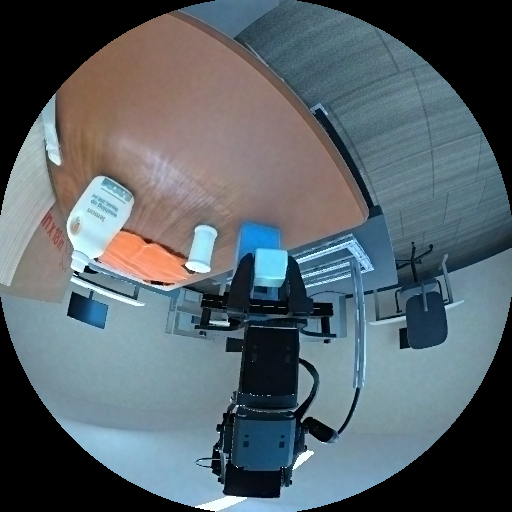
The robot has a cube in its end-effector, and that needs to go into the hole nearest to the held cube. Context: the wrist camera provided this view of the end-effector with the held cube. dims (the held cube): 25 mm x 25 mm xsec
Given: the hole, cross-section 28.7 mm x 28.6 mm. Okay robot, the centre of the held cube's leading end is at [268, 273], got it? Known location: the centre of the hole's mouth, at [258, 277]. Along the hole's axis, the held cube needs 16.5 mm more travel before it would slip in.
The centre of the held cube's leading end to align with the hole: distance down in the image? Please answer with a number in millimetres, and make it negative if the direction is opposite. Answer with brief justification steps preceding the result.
Leading end at [268, 273], hole at [258, 277]
Gap along the axis ≈ 16.5 mm
Pushed straight in, it lands at [263, 278]
Its miss has a component of 0.6 px down in the image
Scale that way ≈ 0.99 px/mm
Offset = 0.6 / 0.99 = 0.6 mm
Answer: -0.6
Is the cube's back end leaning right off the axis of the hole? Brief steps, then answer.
Leading end at [268, 273]
20 mm back along its center line: [270, 265]
If it were straight, that would be at [276, 265]
The difference has a component of 5.8 px left
At about 1.21 px/mm, that's 5.8 / 1.21 = 4.8 mm
Its back end leans asin(4.8 / 20) = 14° that way, so its leading end points right
Answer: no
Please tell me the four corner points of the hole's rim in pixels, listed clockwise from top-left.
[245, 261], [273, 266], [271, 294], [241, 289]
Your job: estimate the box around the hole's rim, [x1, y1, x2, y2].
[241, 261, 273, 294]
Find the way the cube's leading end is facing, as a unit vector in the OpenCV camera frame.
[-0.02, 0.41, 0.91]
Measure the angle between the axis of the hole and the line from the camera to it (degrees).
23°
